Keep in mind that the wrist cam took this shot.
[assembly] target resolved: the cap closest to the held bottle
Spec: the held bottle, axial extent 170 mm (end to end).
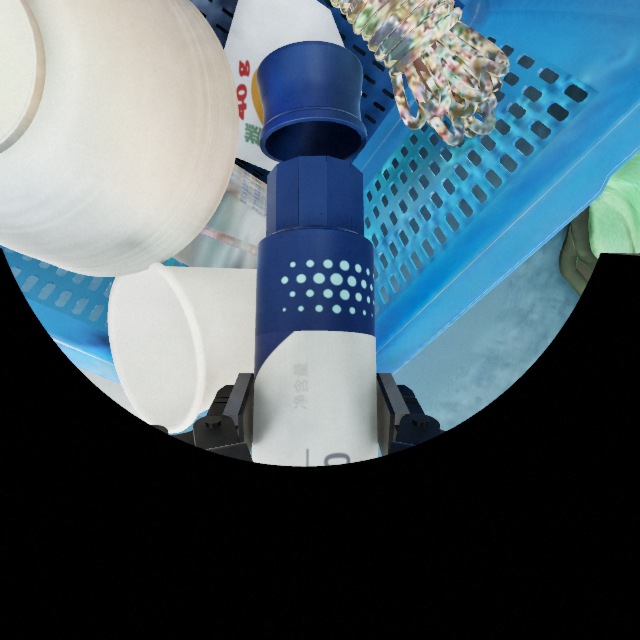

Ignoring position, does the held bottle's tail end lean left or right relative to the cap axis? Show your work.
Leading end at [315, 180]
50 mm back along its center line: [315, 293]
If it were straight, that would be at [321, 295]
The difference has a component of 6.2 px left
At about 2.37 px/mm, that's 6.2 / 2.37 = 2.6 mm
Its tail end leans asin(2.6 / 50) = 3° that way, so its leading end points right
=> Left
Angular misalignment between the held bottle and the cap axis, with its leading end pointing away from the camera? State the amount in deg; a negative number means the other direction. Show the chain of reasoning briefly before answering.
If it were straight, the held bottle would be seen about 70° from end-on
It's seen about 63° from end-on
Its tail end leans 70 - 63 = 7° towards the camera, so its leading end points away from the camera
=> 7
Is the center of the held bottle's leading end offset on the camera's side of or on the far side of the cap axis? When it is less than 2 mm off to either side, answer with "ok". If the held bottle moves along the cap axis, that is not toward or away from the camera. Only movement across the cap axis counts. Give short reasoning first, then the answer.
Leading end at [315, 180], cap at [313, 145]
Gap along the axis ≈ 17.7 mm
Pushed straight in, it lands at [313, 140]
Its miss has a component of 4.7 px towards the camera
Scale that way ≈ 1.03 px/mm
Offset = 4.7 / 1.03 = 4.6 mm
=> Camera's side
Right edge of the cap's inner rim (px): [362, 142]
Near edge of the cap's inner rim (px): [312, 120]
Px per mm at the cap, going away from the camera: 1.0
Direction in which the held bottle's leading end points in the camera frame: [0.00, -0.99, 0.16]
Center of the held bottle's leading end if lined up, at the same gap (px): [315, 184]
